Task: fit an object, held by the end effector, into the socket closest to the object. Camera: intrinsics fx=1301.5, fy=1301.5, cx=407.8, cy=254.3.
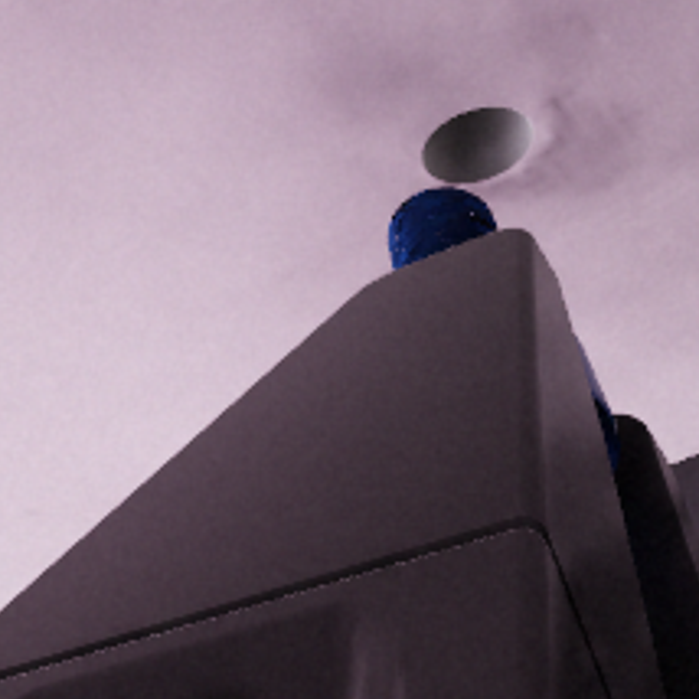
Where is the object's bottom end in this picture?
(440, 231)
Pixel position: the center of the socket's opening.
(478, 147)
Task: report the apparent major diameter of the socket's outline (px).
112 px
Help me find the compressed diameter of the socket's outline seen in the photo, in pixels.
69 px
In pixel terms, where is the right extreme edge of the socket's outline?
(532, 130)
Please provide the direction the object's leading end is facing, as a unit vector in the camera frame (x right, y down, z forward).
[-0.12, -0.48, 0.87]
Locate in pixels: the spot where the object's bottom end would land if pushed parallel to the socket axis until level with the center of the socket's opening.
(413, 141)
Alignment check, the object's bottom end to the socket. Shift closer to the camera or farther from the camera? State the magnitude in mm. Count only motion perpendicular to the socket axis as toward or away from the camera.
farther, 3.3 mm
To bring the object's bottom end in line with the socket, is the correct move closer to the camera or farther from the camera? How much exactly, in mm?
farther, 3.3 mm
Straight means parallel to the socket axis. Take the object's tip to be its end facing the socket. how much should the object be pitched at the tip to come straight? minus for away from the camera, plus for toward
+26°
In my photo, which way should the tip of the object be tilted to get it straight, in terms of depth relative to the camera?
Toward the camera
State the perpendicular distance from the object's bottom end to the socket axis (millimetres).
5.8 mm
